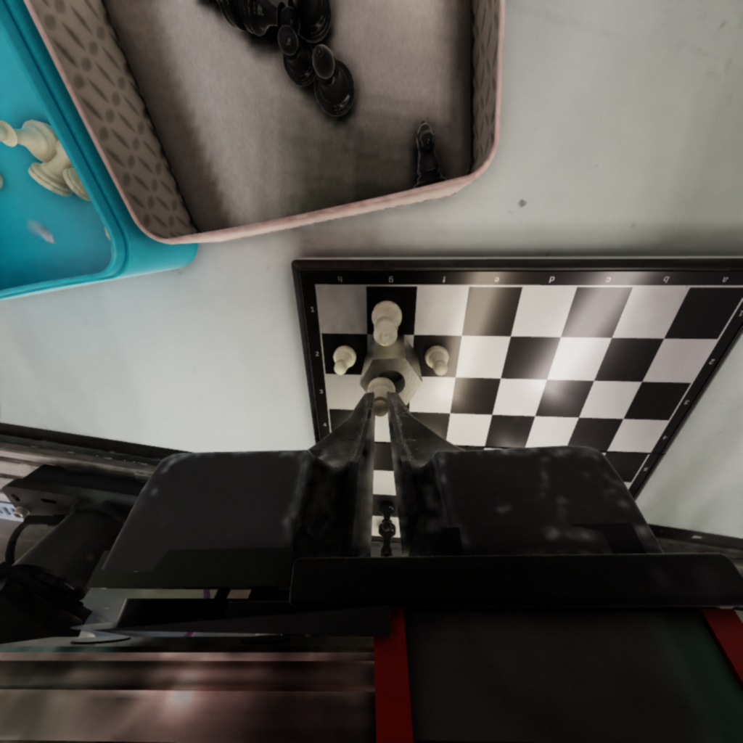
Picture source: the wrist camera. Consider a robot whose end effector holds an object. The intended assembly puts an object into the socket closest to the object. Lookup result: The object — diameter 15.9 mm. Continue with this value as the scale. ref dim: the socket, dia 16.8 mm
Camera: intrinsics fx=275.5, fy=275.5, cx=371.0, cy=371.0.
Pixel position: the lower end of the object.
[381, 389]
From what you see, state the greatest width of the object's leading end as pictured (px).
27
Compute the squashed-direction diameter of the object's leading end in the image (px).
24
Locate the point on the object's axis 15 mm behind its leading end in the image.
[380, 402]
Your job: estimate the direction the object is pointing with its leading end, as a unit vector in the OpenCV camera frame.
[0.07, -0.44, 0.90]
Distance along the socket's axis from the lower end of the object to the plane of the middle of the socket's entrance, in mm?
2.7 mm
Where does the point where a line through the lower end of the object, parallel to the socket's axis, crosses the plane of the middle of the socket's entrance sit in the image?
[381, 386]
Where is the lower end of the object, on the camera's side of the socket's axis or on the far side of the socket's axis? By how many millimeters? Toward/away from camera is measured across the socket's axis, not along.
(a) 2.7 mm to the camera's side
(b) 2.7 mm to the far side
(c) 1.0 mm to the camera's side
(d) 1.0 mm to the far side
b
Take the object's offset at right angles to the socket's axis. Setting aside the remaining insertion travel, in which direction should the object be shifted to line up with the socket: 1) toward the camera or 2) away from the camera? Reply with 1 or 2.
1
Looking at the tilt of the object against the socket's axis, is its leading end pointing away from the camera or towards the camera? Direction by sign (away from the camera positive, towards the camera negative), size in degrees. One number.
1
